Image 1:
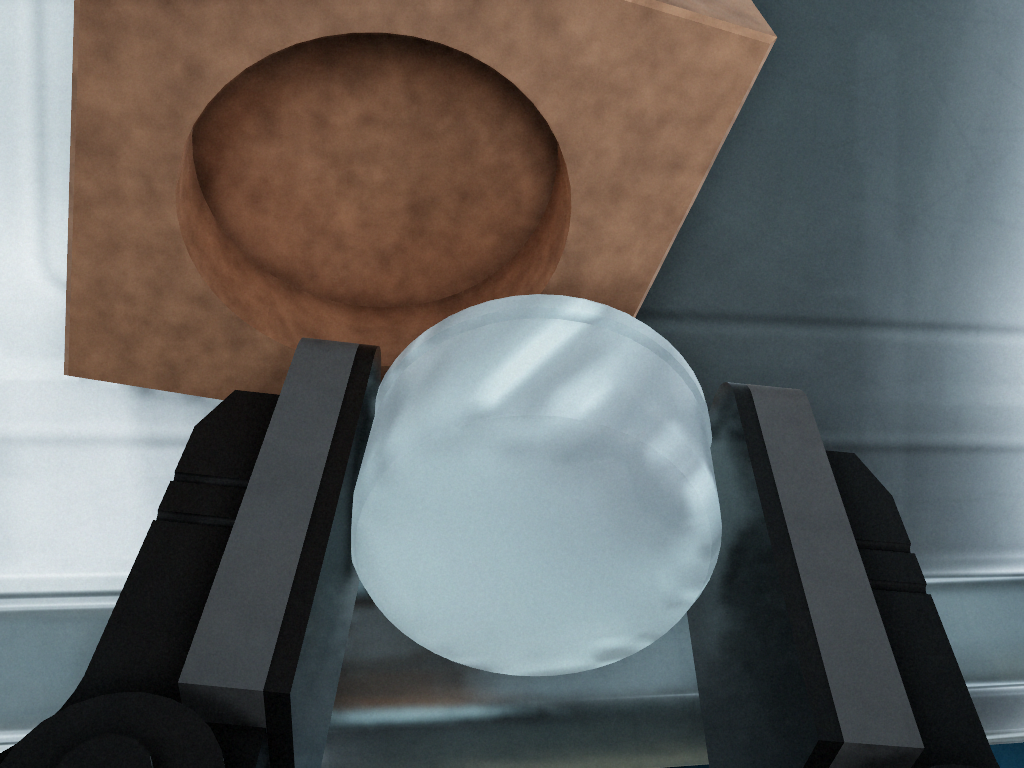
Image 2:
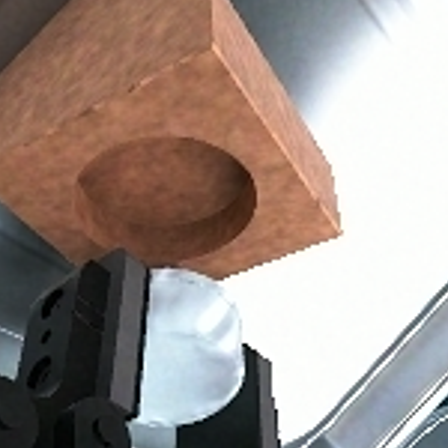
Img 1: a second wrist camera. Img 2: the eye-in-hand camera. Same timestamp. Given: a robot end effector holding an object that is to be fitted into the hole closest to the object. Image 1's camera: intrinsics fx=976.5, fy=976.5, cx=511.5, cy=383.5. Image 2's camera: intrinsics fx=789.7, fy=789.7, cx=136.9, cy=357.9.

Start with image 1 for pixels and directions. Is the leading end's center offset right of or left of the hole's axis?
Right

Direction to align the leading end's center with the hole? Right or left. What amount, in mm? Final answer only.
Left, 13.5 mm

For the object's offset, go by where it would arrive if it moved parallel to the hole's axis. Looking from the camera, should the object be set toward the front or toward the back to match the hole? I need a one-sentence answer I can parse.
It should be set toward the front.

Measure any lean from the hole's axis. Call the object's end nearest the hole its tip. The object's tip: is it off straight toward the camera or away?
Away, by 8.6°.

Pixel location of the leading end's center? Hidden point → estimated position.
(538, 436)

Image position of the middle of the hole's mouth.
(378, 221)

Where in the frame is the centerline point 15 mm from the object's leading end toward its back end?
(539, 545)

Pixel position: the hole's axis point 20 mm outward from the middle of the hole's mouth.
(376, 359)

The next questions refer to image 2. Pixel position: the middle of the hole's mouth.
(163, 205)

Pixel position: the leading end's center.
(165, 323)

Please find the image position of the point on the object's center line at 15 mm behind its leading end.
(166, 377)

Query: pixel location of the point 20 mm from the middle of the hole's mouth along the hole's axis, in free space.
(164, 286)

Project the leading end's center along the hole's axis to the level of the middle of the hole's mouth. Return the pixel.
(164, 270)

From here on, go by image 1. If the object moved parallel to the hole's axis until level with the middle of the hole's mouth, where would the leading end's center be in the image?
(524, 343)
